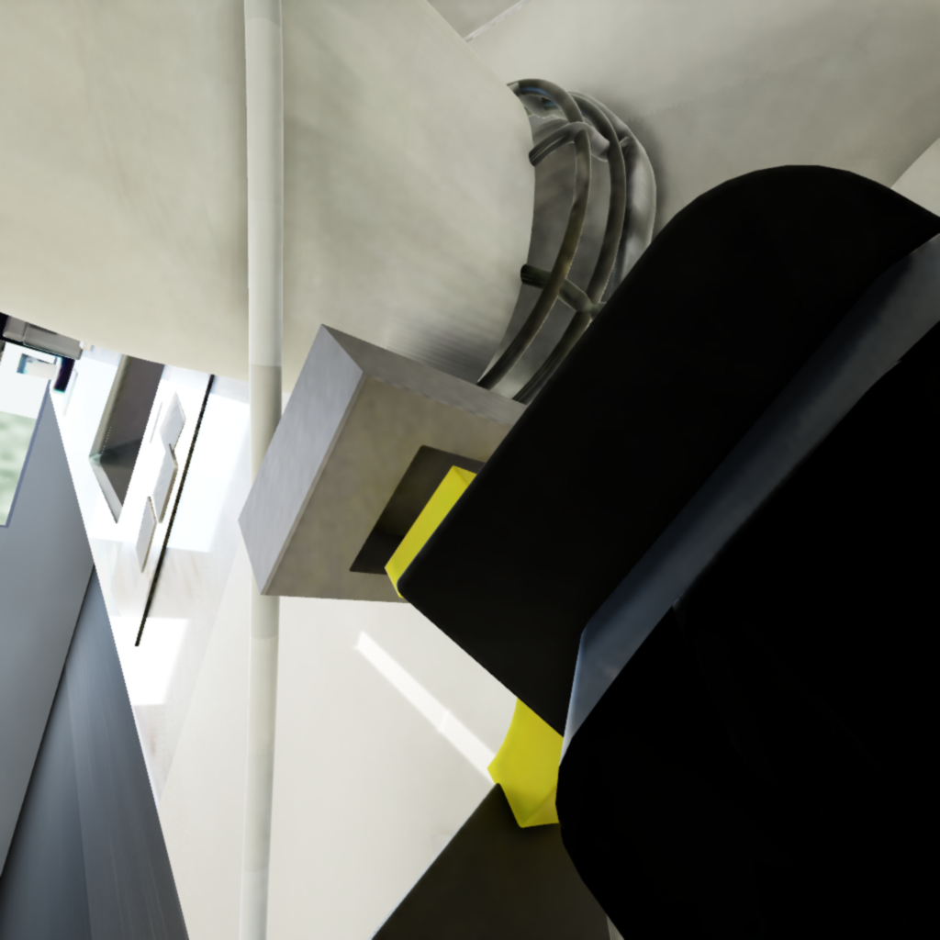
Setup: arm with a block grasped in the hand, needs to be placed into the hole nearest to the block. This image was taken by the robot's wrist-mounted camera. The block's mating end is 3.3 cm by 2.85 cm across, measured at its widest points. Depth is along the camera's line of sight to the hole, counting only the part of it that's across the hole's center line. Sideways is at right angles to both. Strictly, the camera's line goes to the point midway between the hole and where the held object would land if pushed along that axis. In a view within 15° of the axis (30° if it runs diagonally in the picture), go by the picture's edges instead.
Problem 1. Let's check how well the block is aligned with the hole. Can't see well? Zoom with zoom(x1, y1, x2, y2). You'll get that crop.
zoom(260, 310, 680, 730)
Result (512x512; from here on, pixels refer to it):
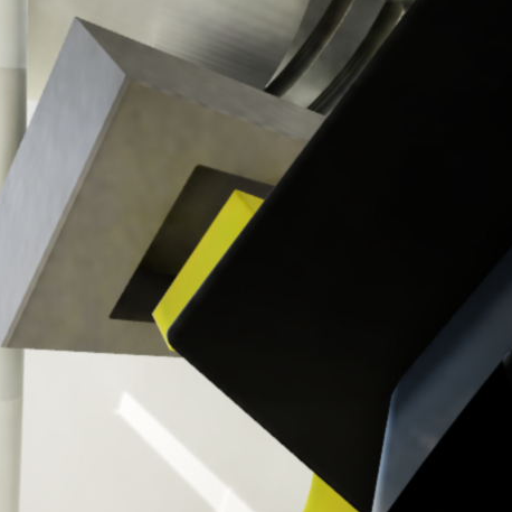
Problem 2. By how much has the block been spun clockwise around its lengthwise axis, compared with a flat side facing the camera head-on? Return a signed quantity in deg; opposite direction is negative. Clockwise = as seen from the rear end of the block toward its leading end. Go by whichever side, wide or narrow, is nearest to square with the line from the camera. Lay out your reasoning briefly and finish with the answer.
Across its leading end, its midline runs from [218, 326] to [293, 210]
Square to the camera, that would run from [196, 314] to [312, 226]
So it's rolled about 28° counterclockwise
So: -28
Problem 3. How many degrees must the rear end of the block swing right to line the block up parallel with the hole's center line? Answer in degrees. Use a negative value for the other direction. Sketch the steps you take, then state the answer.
Leading end at [254, 270]
10 mm back along its center line: [278, 301]
If it were straight, that would be at [280, 302]
The difference has a component of 1.1 px left
At about 5.44 px/mm, that's 1.1 / 5.44 = 0.2 mm
Its rear end leans asin(0.2 / 10) = 1° that way, so its leading end points right
So: 1
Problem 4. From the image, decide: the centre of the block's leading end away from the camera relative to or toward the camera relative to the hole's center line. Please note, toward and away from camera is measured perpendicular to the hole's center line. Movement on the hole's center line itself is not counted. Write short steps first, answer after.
Leading end at [254, 270], hole at [230, 258]
Gap along the axis ≈ 1.3 mm
Pushed straight in, it lands at [251, 266]
Its miss has a component of 19.2 px away from the camera
Scale that way ≈ 3.49 px/mm
Offset = 19.2 / 3.49 = 5.5 mm
So: away
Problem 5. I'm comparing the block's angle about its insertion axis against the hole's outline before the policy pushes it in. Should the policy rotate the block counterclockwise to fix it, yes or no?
Yes.
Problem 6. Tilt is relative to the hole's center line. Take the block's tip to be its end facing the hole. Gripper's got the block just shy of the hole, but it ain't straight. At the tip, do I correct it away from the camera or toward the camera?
Toward
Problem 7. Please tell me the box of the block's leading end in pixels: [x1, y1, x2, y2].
[151, 185, 349, 339]
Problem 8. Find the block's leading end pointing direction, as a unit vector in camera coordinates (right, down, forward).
[-0.43, -0.49, 0.75]
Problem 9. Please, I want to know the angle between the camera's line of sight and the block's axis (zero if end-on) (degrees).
46°
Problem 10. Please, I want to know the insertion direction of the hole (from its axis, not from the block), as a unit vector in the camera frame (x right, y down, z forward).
[-0.47, -0.51, 0.72]
